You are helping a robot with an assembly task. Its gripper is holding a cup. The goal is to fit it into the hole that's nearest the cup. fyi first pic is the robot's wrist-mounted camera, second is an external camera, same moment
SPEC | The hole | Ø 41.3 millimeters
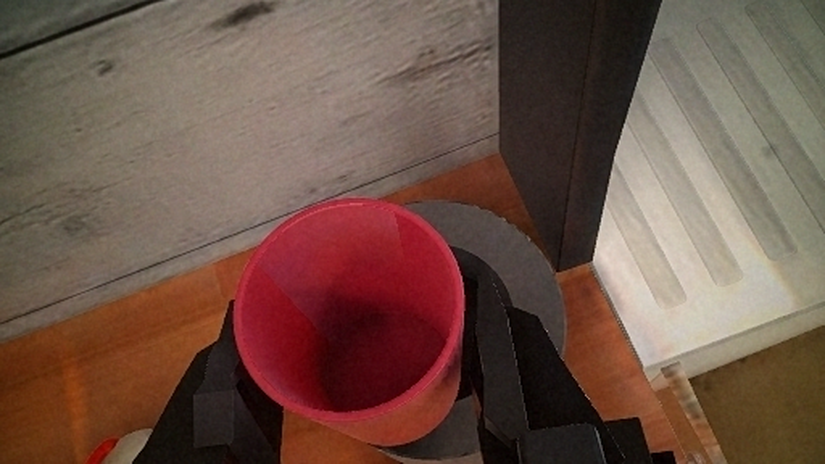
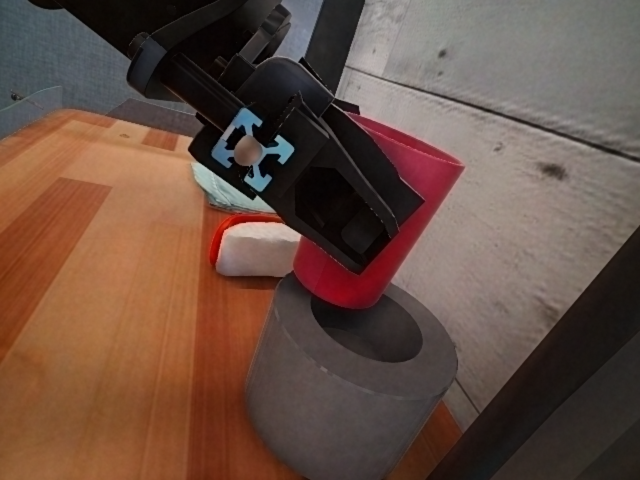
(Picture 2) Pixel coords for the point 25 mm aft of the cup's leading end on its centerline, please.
[363, 220]
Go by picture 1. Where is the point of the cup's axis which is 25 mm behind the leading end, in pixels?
[373, 346]
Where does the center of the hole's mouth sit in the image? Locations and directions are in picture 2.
[366, 316]
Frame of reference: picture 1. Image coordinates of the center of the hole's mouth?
[431, 321]
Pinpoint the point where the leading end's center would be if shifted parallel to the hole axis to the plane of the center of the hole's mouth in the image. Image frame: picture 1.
[392, 377]
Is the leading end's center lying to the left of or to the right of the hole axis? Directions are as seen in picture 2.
Left
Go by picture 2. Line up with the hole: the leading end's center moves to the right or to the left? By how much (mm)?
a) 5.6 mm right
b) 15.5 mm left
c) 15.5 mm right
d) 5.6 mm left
c
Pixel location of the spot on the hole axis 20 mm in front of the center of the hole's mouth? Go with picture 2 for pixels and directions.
[389, 269]
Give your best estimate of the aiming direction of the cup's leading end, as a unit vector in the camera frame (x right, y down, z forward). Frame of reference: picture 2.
[-0.36, 0.84, 0.40]
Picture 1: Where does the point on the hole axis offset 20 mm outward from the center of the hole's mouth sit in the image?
[424, 300]
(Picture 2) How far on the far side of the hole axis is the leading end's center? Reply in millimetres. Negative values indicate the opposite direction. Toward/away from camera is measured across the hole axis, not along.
6.7
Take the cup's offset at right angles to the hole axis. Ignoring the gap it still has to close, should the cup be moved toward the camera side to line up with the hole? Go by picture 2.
Yes
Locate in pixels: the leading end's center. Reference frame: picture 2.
[335, 279]
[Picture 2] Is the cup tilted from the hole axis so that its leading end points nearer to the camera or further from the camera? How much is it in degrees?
Nearer, 1°
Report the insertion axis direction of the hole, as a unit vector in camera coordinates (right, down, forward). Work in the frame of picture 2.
[-0.31, 0.86, 0.41]
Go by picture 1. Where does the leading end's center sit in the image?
[390, 374]
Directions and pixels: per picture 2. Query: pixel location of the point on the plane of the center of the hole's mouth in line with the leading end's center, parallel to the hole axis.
[331, 289]
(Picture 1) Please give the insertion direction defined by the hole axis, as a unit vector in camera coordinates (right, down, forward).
[0.10, 0.35, 0.93]
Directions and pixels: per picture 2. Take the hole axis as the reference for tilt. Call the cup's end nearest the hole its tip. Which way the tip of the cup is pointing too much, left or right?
It points too much to the left.
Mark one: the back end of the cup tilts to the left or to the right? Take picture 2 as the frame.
right
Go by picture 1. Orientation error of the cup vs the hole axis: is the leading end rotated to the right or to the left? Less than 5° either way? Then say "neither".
neither
